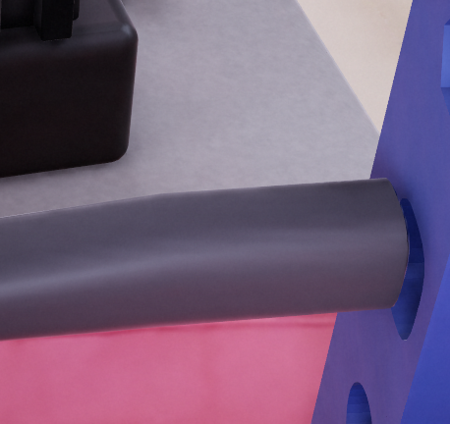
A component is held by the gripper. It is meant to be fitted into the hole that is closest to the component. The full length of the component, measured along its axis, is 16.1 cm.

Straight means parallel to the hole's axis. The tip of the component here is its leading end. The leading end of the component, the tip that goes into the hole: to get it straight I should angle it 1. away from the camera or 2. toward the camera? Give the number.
2
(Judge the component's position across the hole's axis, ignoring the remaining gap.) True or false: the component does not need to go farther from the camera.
False
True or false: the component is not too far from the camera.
True
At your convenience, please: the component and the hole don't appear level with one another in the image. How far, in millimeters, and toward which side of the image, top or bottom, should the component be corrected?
Toward the bottom, 5 mm
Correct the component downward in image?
Yes
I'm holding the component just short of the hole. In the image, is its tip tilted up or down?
Up
